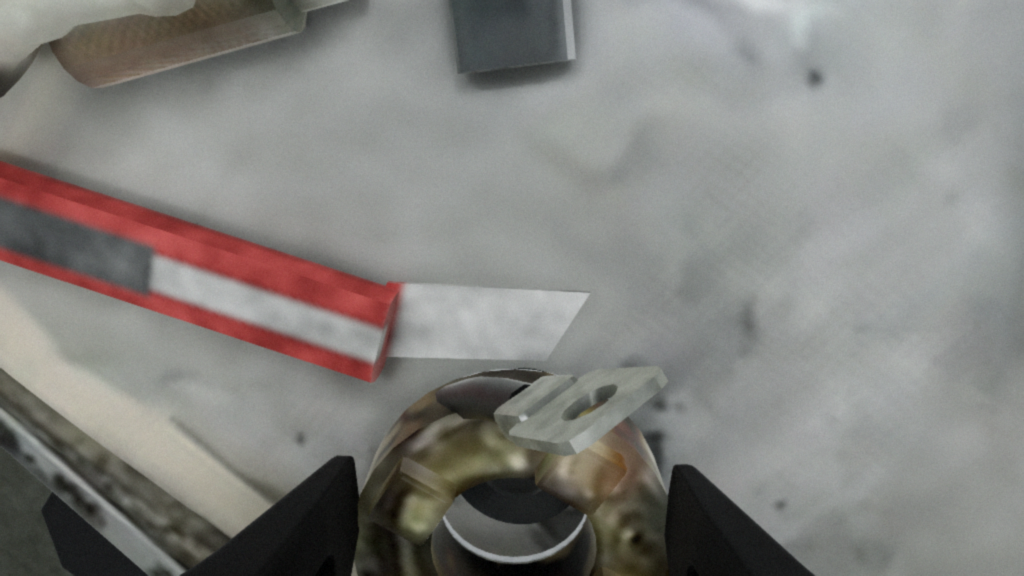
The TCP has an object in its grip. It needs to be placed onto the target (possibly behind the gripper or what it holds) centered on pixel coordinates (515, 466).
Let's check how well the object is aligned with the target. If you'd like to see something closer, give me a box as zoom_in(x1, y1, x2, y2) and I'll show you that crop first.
zoom_in(350, 166, 760, 576)
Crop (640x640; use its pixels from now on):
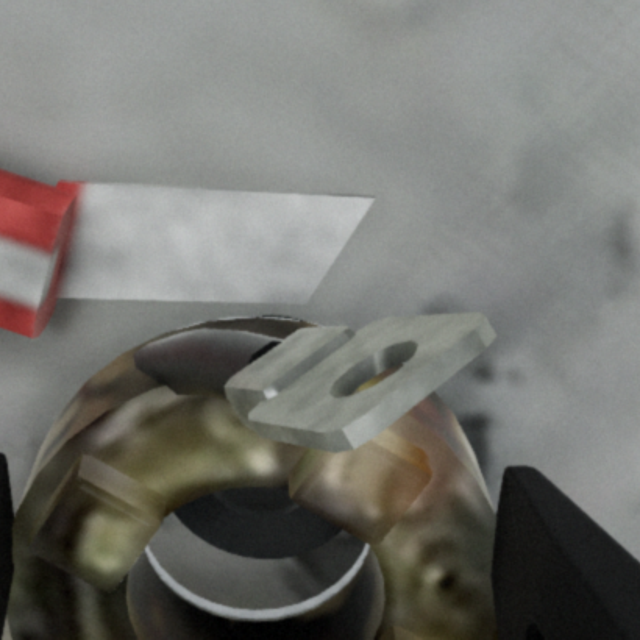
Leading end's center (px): (256,513)
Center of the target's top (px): (258,468)
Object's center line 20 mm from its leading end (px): (255,631)
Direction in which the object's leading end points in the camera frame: [0.01, -0.31, 0.95]
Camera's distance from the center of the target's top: 13.2 cm
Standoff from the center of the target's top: 3 mm
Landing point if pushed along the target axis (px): (259,498)
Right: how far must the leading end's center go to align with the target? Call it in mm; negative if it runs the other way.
-1
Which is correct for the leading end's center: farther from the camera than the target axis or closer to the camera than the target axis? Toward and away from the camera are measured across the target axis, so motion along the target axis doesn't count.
Farther
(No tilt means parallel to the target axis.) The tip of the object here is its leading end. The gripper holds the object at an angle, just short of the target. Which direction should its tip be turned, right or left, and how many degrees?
Right, 7 degrees
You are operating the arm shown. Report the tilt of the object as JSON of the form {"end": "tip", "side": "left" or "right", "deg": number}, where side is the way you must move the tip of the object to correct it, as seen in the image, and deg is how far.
{"end": "tip", "side": "right", "deg": 7}
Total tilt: 7°
